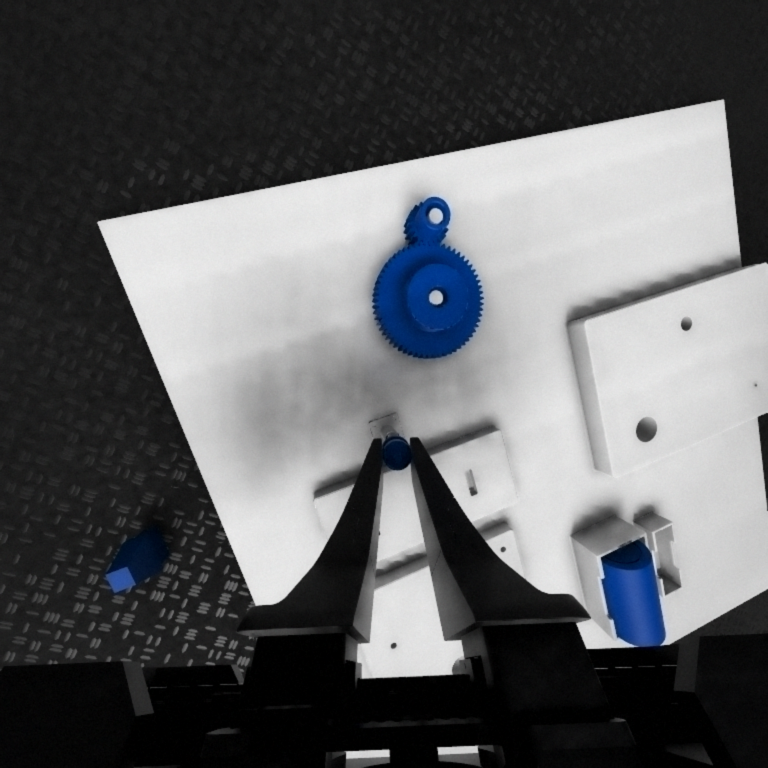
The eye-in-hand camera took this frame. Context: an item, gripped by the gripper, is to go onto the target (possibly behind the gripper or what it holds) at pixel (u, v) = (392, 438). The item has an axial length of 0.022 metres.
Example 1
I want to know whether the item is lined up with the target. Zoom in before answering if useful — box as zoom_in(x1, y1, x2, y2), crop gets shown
zoom_in(340, 400, 440, 500)
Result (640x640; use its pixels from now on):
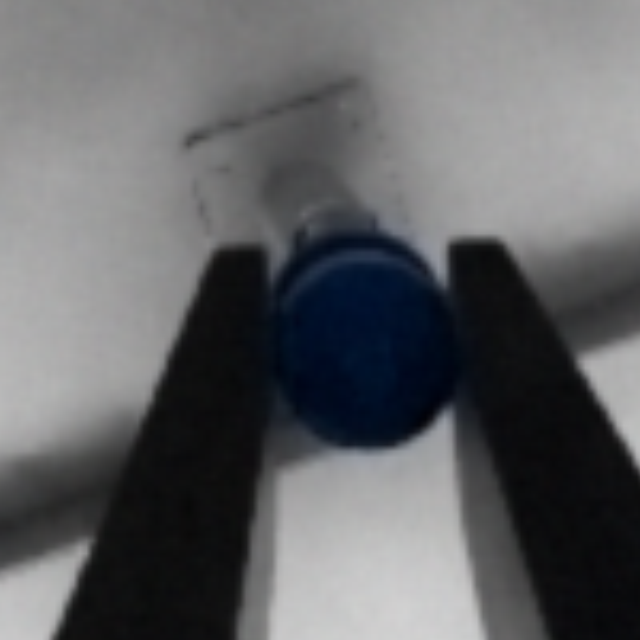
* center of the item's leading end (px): (355, 318)
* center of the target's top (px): (337, 249)
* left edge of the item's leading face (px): (263, 321)
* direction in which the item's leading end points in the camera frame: [-0.02, 0.06, 1.00]
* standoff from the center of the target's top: 0.4 cm
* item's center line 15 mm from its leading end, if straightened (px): (401, 385)
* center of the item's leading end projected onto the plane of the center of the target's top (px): (344, 302)
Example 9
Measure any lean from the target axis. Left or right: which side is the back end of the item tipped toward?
Left
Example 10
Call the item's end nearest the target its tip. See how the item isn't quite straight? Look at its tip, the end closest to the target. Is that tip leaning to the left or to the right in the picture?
Right
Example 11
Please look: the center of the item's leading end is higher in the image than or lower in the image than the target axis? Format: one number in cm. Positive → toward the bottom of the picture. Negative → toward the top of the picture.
0.5
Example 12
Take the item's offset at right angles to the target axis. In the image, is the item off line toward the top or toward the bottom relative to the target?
Toward the bottom
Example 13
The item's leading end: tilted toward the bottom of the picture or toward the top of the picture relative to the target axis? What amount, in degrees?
8° down
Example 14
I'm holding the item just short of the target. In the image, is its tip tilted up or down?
Down
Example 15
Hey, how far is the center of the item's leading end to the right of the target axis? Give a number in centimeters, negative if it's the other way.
0.1
